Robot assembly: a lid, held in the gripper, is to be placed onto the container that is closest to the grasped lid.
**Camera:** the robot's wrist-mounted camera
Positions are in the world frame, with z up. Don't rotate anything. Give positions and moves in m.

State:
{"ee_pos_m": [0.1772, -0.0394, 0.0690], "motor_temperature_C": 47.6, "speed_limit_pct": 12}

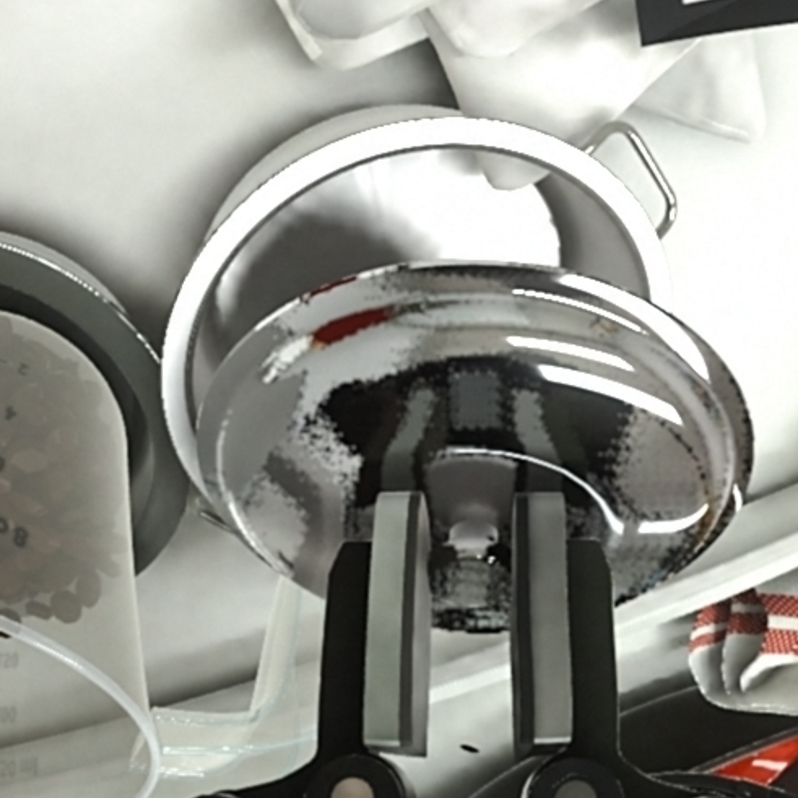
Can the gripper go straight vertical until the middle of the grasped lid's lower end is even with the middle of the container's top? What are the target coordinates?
[0.1772, -0.0394, 0.0482]
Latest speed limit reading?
12%
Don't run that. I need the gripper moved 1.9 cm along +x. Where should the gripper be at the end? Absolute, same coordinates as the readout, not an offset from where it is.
[0.1962, -0.0394, 0.0690]
